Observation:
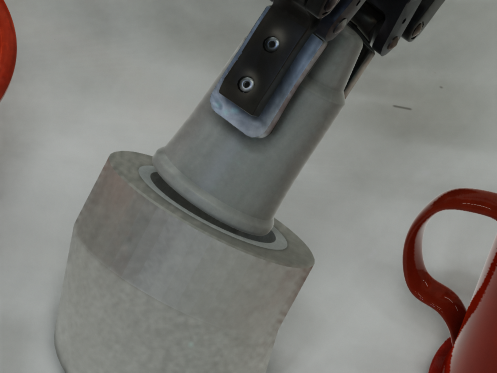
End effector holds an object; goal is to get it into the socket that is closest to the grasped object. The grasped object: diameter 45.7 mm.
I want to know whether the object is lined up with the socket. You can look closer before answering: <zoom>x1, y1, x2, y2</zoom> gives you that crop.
<zoom>70, 70, 350, 350</zoom>
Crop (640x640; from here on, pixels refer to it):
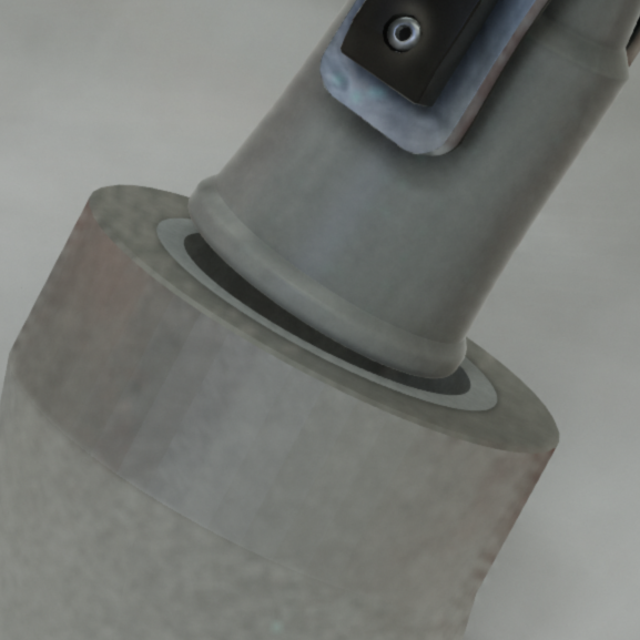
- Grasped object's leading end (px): (318, 290)
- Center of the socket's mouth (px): (328, 313)
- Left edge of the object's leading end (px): (184, 202)
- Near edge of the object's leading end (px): (298, 324)
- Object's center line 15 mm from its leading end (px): (375, 205)
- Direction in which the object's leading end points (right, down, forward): [-0.55, 0.81, 0.22]
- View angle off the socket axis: 78°
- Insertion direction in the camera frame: [-0.46, 0.87, 0.19]
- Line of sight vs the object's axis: 76°
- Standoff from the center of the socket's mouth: 2.2 mm
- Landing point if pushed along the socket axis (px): (311, 303)
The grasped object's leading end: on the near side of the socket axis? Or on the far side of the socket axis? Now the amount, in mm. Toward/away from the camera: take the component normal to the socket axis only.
0.1 mm to the far side
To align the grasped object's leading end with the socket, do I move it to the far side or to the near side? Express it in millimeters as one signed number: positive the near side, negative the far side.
0.1
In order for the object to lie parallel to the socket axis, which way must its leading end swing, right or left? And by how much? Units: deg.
6° right
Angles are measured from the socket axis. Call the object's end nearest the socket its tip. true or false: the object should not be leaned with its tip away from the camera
true
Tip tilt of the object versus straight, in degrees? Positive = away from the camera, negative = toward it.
+2°
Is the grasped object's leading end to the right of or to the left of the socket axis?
Left
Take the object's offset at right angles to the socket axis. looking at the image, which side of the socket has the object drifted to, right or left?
left
